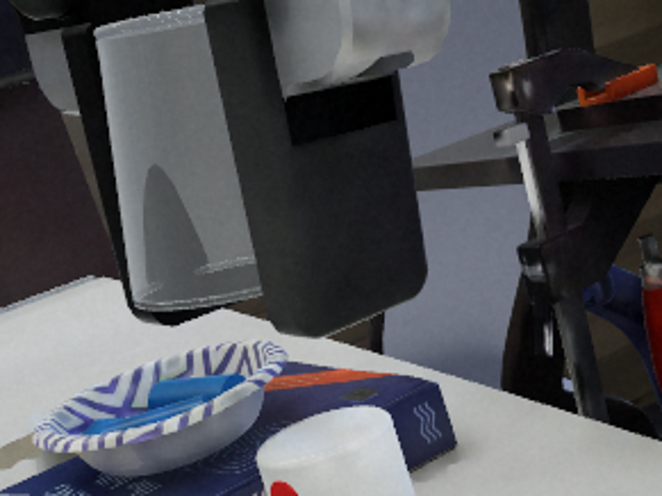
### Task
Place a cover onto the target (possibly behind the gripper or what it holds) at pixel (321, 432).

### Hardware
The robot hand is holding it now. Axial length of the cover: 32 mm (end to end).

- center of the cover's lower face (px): [234, 282]
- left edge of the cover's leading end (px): [133, 303]
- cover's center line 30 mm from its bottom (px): [176, 28]
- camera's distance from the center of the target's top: 14.7 cm
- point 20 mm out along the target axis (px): [269, 276]
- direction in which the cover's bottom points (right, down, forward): [0.17, 0.90, 0.40]
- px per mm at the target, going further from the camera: 2.4
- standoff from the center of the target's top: 19 mm
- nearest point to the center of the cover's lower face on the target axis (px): [273, 287]
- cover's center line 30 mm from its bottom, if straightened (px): [148, 35]
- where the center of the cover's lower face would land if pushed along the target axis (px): [281, 417]
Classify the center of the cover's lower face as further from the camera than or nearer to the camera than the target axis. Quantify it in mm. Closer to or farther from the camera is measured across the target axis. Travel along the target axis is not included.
further, 12 mm
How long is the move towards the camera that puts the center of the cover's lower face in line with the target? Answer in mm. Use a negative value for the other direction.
12
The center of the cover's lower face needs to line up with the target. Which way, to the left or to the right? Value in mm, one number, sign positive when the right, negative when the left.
4
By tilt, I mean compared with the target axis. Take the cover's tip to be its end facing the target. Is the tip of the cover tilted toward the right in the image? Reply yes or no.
no
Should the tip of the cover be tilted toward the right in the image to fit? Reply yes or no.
yes
